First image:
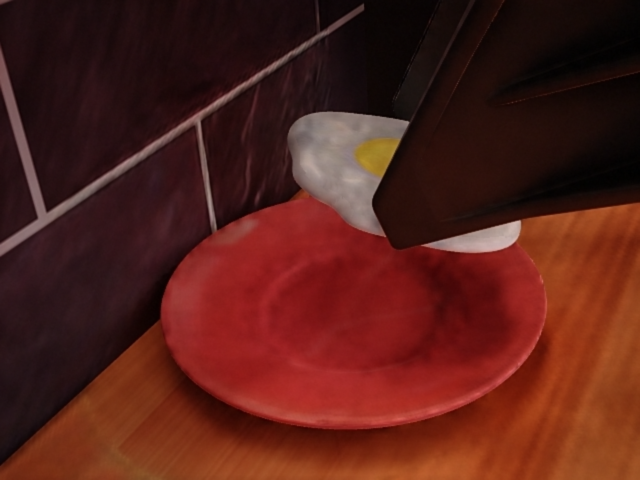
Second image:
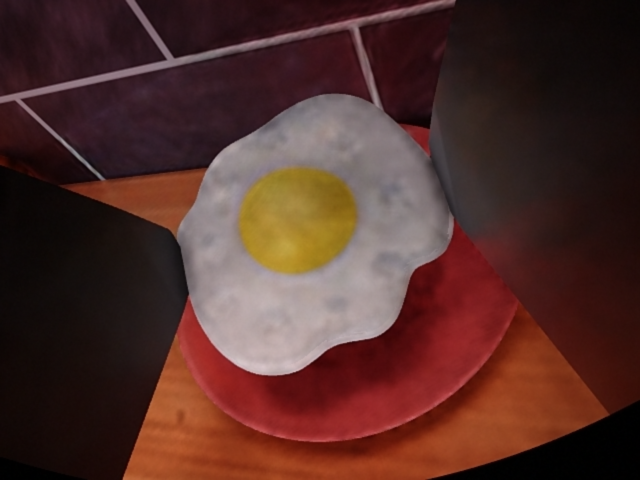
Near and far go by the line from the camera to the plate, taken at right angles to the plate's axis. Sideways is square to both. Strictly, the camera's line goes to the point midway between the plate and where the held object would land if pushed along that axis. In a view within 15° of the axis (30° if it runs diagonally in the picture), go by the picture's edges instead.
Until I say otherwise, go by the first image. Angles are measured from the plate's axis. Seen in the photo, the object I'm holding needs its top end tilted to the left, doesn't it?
Yes

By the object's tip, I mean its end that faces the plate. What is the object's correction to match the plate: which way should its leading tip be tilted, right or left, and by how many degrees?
Right, 17 degrees

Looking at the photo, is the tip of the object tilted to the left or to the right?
To the left.

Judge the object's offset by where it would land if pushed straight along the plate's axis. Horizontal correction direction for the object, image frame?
left

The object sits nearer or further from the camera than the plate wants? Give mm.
Nearer, 1 mm.
